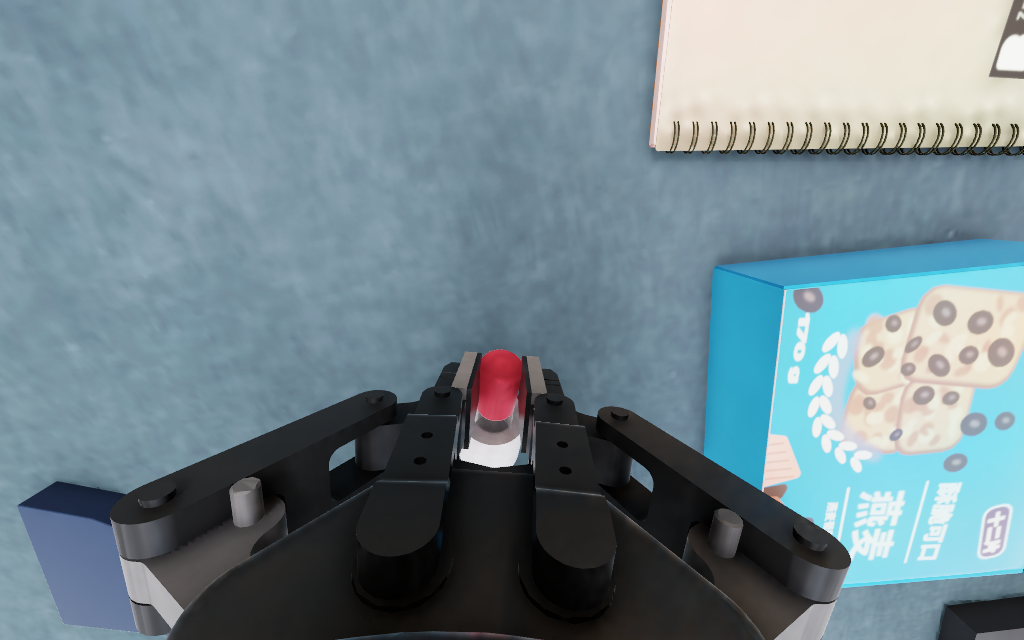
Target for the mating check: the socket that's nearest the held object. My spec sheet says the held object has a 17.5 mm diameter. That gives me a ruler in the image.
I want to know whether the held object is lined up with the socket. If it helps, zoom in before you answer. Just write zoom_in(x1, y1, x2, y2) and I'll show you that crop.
zoom_in(450, 330, 570, 450)
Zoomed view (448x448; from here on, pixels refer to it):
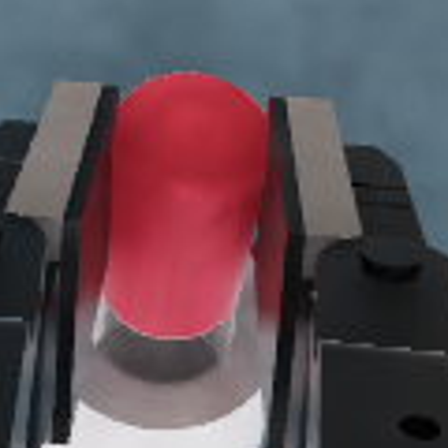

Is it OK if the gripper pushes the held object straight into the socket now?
Yes. It's lined up and straight, so guide it straight in.

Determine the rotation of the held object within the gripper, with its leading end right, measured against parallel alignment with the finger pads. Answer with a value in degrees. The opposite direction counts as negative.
-3

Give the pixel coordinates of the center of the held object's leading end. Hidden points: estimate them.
(169, 281)

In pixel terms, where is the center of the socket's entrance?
(161, 318)

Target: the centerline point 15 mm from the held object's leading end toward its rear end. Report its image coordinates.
(181, 206)

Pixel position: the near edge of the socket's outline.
(152, 383)

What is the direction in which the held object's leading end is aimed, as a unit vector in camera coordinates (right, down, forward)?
[-0.12, 0.73, 0.68]

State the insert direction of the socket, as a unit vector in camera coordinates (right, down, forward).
[-0.11, 0.73, 0.68]

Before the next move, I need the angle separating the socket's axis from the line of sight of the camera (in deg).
33

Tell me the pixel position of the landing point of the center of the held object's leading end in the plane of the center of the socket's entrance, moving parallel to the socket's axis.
(164, 319)
